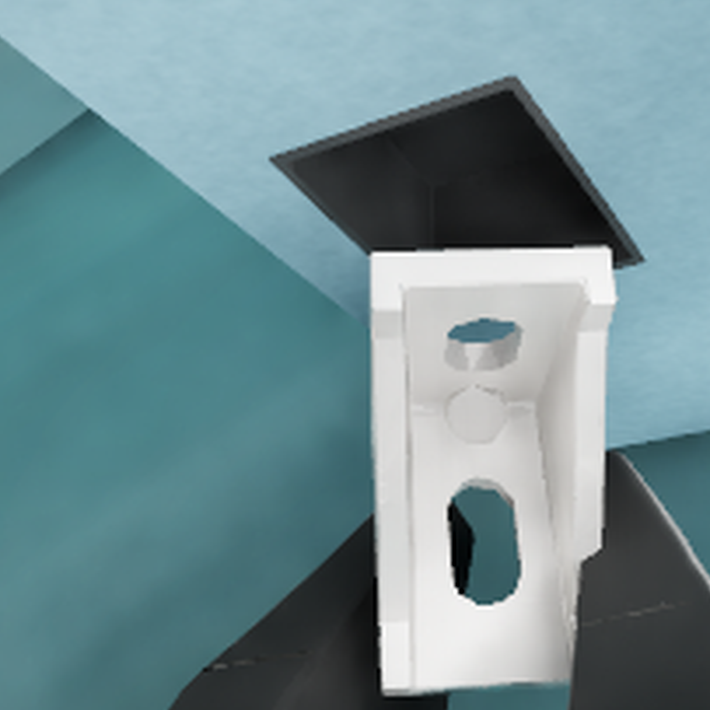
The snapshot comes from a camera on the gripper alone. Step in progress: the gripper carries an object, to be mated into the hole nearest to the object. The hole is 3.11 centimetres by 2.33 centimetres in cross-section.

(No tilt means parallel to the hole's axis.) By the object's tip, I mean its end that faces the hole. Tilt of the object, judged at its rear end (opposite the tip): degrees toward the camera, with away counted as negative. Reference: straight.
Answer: -2°
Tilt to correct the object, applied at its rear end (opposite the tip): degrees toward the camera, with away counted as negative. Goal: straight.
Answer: 2°
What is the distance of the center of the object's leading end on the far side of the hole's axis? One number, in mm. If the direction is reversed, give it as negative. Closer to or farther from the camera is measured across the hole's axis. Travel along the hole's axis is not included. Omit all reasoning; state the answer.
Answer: -0.5
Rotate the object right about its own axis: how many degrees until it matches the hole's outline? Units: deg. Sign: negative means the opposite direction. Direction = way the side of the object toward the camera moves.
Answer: -28
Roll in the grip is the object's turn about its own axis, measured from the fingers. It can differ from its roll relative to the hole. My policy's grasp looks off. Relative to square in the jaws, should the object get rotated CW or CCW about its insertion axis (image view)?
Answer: CCW
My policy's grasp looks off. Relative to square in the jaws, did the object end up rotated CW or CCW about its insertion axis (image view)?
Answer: CW
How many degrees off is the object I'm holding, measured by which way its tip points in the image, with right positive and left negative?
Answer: -2°
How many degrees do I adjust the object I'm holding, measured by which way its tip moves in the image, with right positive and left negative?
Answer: 2°
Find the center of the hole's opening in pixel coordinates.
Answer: (469, 215)
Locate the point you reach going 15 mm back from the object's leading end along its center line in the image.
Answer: (491, 494)
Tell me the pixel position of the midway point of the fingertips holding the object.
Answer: (517, 505)
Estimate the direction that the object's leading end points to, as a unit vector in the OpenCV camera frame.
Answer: [-0.05, -0.84, 0.55]
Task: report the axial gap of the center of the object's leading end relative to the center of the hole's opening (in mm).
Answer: 12.1
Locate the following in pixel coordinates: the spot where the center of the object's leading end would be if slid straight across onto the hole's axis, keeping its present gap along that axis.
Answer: (474, 328)
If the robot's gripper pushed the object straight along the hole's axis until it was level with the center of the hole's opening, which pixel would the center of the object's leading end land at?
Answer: (472, 212)
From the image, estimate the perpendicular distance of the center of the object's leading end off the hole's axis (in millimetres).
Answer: 0.6
